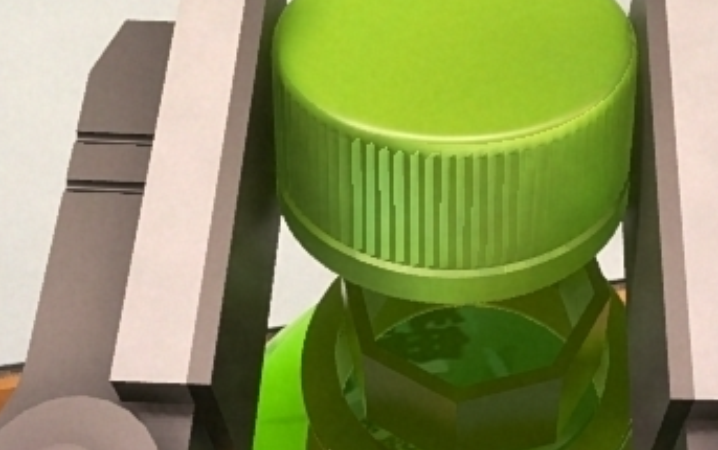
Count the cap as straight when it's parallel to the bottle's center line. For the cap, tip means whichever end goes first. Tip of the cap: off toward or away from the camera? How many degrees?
Toward, 12.3°
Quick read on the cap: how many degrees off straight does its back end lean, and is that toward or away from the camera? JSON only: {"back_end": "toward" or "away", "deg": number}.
{"back_end": "away", "deg": 12.3}
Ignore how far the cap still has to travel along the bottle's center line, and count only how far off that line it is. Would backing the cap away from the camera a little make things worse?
Yes
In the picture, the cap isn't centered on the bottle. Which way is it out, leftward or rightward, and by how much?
Leftward, 2 mm
